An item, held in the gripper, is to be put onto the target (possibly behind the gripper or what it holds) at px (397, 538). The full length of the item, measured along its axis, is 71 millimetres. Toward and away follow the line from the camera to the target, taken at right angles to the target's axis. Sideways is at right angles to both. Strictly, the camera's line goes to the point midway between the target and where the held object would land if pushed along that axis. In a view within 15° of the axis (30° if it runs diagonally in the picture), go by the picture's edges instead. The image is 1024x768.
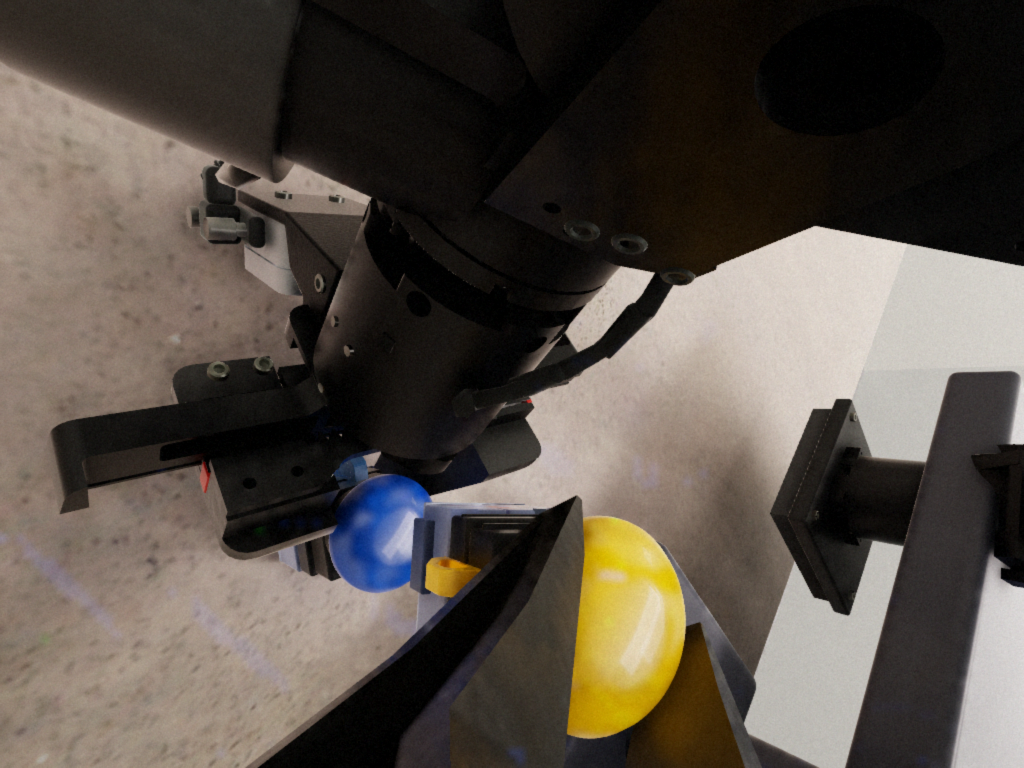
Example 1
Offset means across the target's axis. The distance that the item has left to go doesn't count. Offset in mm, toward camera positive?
-4.0 mm

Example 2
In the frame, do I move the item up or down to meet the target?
up

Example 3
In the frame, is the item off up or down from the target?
down

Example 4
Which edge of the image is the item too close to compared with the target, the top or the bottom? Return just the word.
bottom

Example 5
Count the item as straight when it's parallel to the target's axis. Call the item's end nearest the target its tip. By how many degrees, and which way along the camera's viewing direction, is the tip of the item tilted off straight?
13° away from the camera

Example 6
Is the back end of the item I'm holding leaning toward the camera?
Yes.

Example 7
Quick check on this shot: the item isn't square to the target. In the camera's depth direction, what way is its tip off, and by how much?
Away from the camera, 13°
